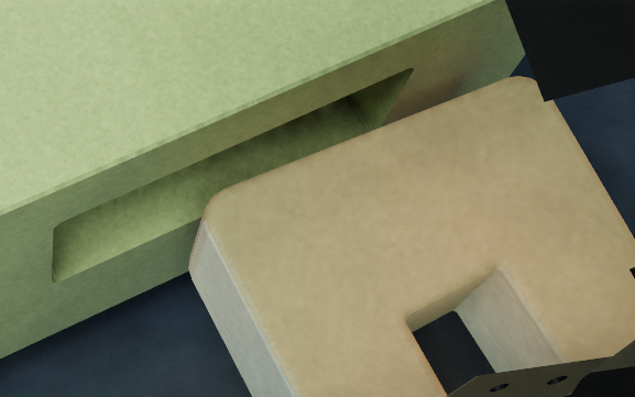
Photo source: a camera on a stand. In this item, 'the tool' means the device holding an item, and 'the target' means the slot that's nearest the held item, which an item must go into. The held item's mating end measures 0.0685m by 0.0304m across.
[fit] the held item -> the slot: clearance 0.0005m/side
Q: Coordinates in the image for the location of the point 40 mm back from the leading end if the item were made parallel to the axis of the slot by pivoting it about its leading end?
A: (462, 349)
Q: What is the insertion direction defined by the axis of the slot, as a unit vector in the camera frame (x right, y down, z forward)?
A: [-0.47, -0.85, 0.23]
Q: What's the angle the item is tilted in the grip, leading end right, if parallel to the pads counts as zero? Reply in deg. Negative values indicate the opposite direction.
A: 2
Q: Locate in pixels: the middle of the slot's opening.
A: (229, 177)
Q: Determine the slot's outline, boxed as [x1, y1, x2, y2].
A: [51, 64, 416, 285]
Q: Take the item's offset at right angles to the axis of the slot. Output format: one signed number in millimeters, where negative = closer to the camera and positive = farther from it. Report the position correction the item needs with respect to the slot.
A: -11.0
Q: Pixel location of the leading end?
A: (352, 160)
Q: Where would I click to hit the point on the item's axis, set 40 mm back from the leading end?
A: (451, 355)
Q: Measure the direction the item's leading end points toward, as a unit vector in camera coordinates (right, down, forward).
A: [-0.41, -0.88, 0.23]
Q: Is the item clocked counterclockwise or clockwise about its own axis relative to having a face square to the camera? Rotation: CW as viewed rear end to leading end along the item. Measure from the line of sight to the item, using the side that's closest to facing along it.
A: clockwise
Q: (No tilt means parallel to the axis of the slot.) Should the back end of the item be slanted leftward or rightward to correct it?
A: It should be slanted rightward.
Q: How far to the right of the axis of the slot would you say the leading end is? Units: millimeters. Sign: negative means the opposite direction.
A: 20.7
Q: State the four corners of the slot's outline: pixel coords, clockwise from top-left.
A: (53, 225), (416, 64), (374, 138), (51, 285)
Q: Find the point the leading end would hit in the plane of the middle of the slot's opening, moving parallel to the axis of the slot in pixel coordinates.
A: (337, 134)
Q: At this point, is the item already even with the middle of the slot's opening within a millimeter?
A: no
